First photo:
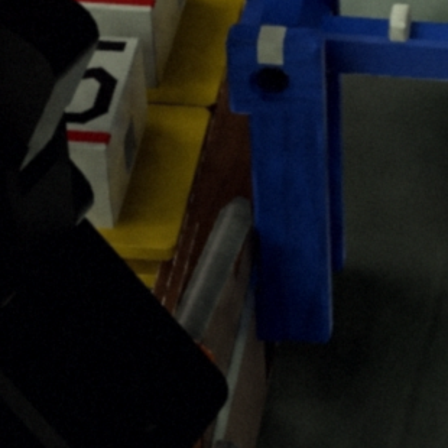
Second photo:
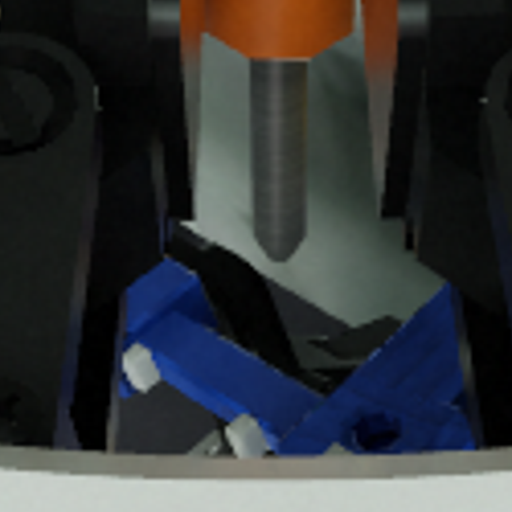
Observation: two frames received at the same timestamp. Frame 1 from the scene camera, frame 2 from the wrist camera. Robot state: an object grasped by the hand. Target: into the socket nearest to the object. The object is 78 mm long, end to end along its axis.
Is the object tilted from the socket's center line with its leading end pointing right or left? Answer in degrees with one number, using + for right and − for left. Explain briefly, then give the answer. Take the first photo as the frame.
Leading end at (242, 201)
20 mm back along its center line: (206, 285)
If it were straight, that would be at (223, 275)
The difference has a component of 14.6 px left
At about 5.65 px/mm, that's 14.6 / 5.65 = 2.6 mm
Its back end leans asin(2.6 / 20) = 7° that way, so its leading end points right
Final answer: +7
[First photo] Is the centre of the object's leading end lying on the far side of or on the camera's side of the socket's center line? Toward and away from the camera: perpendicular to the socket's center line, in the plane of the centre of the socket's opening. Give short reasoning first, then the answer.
The first photo: leading end at (242, 201), socket at (271, 83)
The second photo: leading end at (279, 255), socket at (374, 427)
Let g be the gap along the axis, d the offset away from the first photo's camera, and s the offset to the right in the first photo
s ≈ 0.1 mm
In the first photo it looks 22.2 mm out along the axis: 0.63 g + 0.77 d = 22.2
In the second photo it looks -3.1 mm across the axis (right is positive): 0.94 d - 0.34 s = -3.1
Solving: g = 39.2 mm, d = -3.3 mm
Final answer: camera's side
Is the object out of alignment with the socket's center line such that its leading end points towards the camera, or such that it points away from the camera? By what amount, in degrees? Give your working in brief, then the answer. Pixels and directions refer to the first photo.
If it were straight, the object would be seen about 43° from end-on
It's seen about 54° from end-on
Its back end leans 54 - 43 = 11° away from the camera, so its leading end points towards the camera
Final answer: 11 degrees towards
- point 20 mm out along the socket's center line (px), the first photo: (255, 148)
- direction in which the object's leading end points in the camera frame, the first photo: [0.29, -0.72, 0.63]
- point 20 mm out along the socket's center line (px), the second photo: (340, 339)
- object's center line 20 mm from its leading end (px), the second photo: (278, 131)
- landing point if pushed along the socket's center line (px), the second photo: (353, 439)
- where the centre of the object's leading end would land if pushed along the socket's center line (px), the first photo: (275, 71)
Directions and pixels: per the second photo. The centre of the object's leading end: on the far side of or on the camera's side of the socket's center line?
camera's side
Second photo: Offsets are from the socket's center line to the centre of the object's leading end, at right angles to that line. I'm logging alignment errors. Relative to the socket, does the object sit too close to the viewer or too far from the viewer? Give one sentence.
It sits too close to the viewer.
